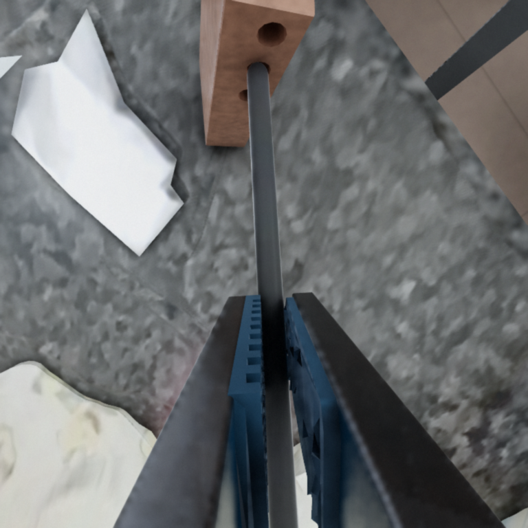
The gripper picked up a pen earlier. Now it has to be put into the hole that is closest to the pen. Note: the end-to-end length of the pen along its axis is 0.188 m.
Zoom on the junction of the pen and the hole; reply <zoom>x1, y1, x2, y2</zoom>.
<zoom>190, 10, 350, 170</zoom>
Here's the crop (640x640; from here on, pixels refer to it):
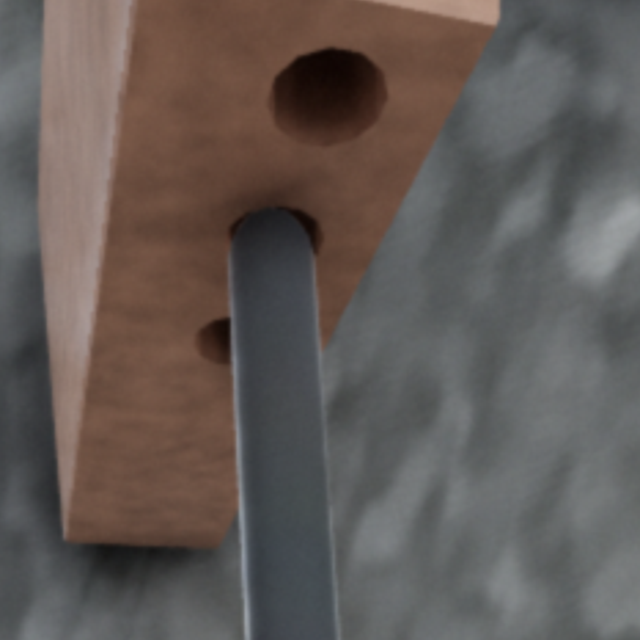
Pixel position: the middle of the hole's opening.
[274, 241]
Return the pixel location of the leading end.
[269, 239]
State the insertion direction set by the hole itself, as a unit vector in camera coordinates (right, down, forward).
[-0.06, -0.99, -0.11]
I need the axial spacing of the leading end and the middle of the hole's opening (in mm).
1.6 mm
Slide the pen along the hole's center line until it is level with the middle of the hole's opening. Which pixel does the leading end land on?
[268, 219]
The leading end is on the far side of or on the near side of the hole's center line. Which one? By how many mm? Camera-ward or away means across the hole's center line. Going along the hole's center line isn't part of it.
near side, 2.9 mm
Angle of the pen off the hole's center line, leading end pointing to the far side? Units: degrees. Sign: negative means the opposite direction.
16
